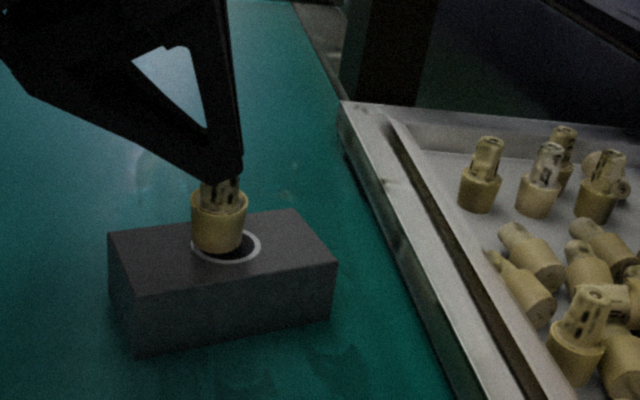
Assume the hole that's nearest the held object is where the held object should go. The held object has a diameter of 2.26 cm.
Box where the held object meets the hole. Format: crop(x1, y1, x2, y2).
crop(160, 130, 310, 280)
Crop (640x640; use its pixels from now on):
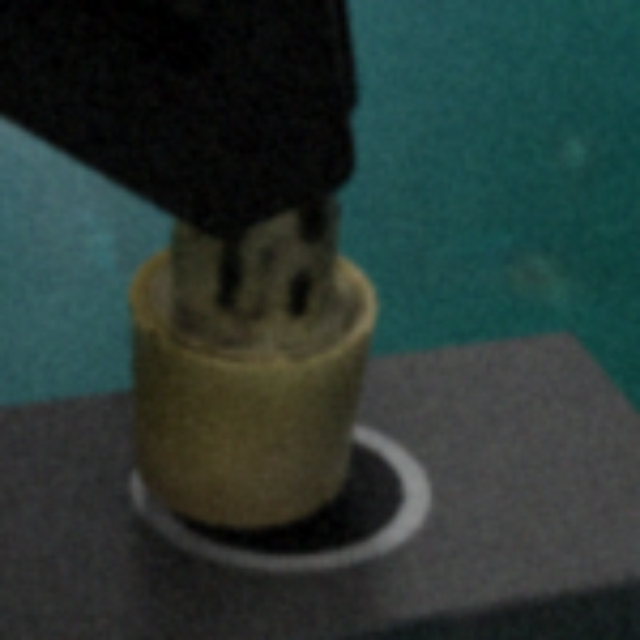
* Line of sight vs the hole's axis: 57°
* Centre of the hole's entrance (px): (282, 487)
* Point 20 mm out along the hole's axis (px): (295, 305)
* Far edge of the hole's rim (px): (285, 422)

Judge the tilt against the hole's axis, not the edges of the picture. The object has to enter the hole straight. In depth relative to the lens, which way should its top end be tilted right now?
Away from the lens
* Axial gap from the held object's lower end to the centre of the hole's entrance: 2 mm
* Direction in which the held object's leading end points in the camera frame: [-0.14, 0.82, 0.55]
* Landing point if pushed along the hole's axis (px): (240, 484)
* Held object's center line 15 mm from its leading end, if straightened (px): (250, 328)
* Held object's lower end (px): (241, 464)
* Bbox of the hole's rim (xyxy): [158, 423, 403, 555]
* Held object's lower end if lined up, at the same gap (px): (283, 467)
